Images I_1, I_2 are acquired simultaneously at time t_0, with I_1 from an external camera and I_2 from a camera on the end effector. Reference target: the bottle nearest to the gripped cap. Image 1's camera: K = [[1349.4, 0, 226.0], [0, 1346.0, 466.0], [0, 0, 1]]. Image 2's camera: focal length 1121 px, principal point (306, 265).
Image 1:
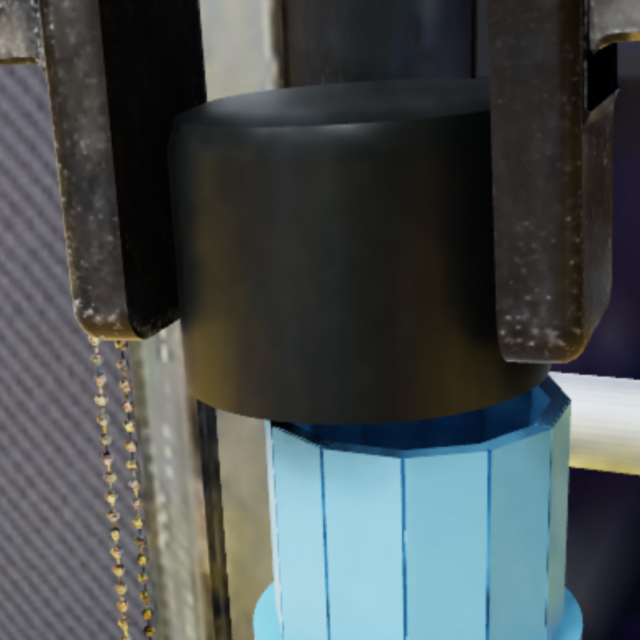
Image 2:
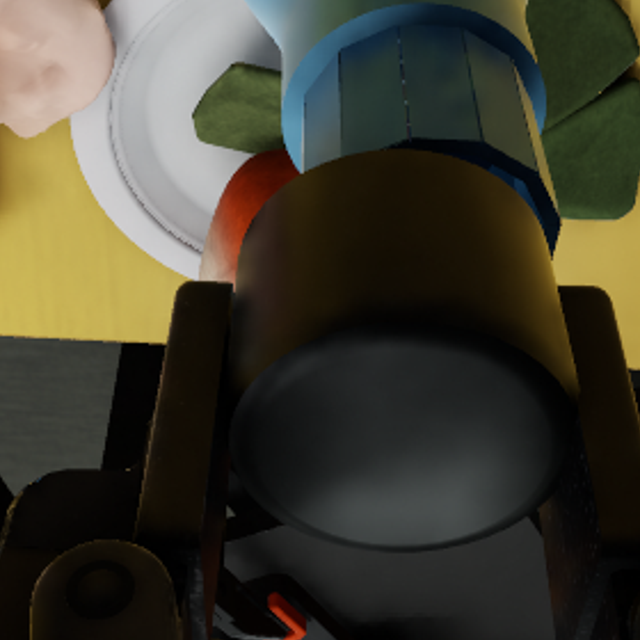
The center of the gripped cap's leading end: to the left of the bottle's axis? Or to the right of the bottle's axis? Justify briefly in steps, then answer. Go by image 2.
Leading end at (392, 276), bottle at (428, 243)
Gap along the axis ≈ 3.6 mm
Pushed straight on, it lands at (390, 256)
Its miss has a component of 39.4 px to the left
Scale that way ≈ 8.2 px/mm
Offset = 39.4 / 8.2 = 4.8 mm
So: Left
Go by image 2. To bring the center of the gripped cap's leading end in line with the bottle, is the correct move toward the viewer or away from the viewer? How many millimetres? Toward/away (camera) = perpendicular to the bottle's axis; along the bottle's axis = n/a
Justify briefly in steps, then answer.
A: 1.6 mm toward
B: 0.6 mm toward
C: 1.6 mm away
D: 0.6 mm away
Image 2: leading end at (392, 276), bottle at (428, 243)
Image 1: leading end at (365, 369), bottle at (414, 398)
Let g be the gap along the axis, d the offset away from image 2's camera, and s the offset to the right in image 2
s ≈ -4.8 mm
In image 2 it looks 3.5 mm out along the axis: 0.66 g + 0.75 d + 0.02 s = 3.5
In image 1 it looks 3.1 mm out along the axis: 0.94 g - 0.34 d - 0.05 s = 3.1
Solving: g = 3.6 mm, d = 1.6 mm
So: A
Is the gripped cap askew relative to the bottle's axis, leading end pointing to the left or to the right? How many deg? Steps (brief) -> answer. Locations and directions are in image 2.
Leading end at (392, 276)
20 mm back along its center line: (396, 396)
If it were straight, that would be at (401, 403)
The difference has a component of 4.6 px to the left
At about 9.34 px/mm, that's 4.6 / 9.34 = 0.5 mm
Its tail end leans asin(0.5 / 20) = 1° that way, so its leading end points to the right
So: 1 degree right
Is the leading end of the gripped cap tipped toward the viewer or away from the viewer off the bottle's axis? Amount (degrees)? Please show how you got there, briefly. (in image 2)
If it were straight, the gripped cap would be seen about 43° from end-on
It's seen about 40° from end-on
Its tail end leans 43 - 40 = 3° toward the viewer, so its leading end points away from the viewer
So: 3 degrees away
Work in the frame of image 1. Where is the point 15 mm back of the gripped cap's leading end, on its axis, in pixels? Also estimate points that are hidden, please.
(359, 225)
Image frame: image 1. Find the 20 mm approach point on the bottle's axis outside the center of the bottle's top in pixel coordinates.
(411, 210)
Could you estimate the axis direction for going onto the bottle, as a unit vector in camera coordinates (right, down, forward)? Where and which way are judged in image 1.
[0.07, 0.92, 0.39]
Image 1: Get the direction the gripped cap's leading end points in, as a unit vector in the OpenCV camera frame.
[0.07, 0.94, 0.33]
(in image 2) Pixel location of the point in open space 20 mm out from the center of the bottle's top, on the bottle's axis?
(442, 364)
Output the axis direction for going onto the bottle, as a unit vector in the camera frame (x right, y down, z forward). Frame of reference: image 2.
[0.01, -0.67, 0.74]
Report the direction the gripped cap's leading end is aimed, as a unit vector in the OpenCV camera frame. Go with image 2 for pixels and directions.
[0.04, -0.63, 0.77]
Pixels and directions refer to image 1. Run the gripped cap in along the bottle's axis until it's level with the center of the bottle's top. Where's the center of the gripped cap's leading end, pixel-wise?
(366, 402)
